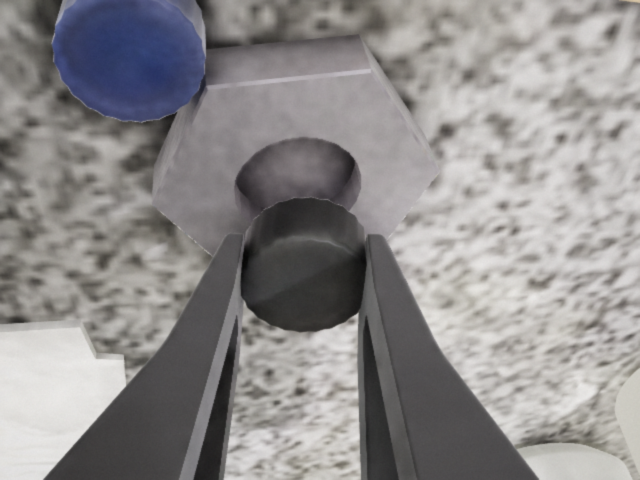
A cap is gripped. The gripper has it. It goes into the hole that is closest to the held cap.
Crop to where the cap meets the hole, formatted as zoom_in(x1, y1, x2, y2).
zoom_in(150, 90, 420, 360)
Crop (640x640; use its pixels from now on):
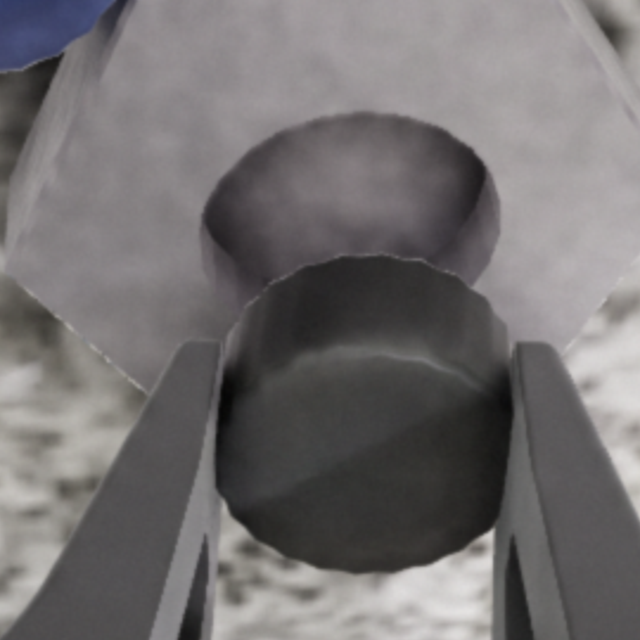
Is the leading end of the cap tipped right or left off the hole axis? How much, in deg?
Right, 7°
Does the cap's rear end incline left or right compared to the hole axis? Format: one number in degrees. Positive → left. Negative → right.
7
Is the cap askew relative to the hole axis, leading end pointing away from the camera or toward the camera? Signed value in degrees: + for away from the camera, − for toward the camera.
7
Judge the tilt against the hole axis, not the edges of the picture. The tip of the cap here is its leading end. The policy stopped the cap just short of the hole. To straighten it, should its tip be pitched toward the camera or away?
Its tip should be pitched toward the camera.
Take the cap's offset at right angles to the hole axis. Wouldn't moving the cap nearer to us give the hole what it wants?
Yes
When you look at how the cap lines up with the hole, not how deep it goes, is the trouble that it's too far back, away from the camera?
Yes
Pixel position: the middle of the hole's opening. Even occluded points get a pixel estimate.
[351, 235]
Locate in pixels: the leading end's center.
[369, 367]
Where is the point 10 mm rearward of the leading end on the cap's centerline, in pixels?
[367, 445]
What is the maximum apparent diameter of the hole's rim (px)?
306 px
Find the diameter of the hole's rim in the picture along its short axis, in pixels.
229 px
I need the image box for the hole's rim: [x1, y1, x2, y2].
[197, 111, 501, 345]
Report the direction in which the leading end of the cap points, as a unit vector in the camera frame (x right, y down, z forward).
[0.00, -0.62, 0.78]
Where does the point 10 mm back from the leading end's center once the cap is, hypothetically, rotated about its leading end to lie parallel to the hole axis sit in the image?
[383, 453]
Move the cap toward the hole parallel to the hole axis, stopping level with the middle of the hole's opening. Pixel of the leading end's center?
[353, 275]
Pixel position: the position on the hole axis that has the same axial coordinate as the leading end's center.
[367, 327]
